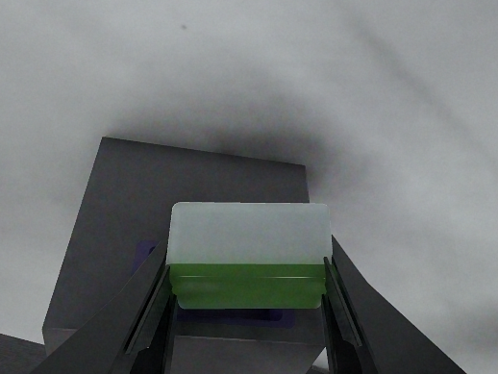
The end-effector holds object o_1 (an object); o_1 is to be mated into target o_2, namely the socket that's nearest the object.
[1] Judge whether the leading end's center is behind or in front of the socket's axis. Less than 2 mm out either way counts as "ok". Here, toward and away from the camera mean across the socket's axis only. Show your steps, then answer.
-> Leading end at (251,274), socket at (214,282)
Gap along the axis ≈ 8.8 mm
Pushed straight in, it lands at (246,286)
Its miss has a component of 7.6 px away from the viewer
Scale that way ≈ 2.3 px/mm
Offset = 7.6 / 2.3 = 3.3 mm
So: Behind
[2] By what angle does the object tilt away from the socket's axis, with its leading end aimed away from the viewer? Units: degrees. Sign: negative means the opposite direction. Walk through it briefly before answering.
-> Leading end at (251,274)
30 mm back along its center line: (250,246)
If it were straight, that would be at (269,229)
The difference has a component of 20.1 px toward the viewer
At about 2.44 px/mm, that's 20.1 / 2.44 = 8.2 mm
Its tail end leans asin(8.2 / 30) = 16° that way, so its leading end points away from the viewer
So: +16
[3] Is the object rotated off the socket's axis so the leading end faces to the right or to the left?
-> Right
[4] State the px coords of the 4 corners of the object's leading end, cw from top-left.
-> (185,241), (316,242), (320,309), (179,309)
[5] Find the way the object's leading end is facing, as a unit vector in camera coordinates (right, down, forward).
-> [-0.06, 0.54, 0.84]
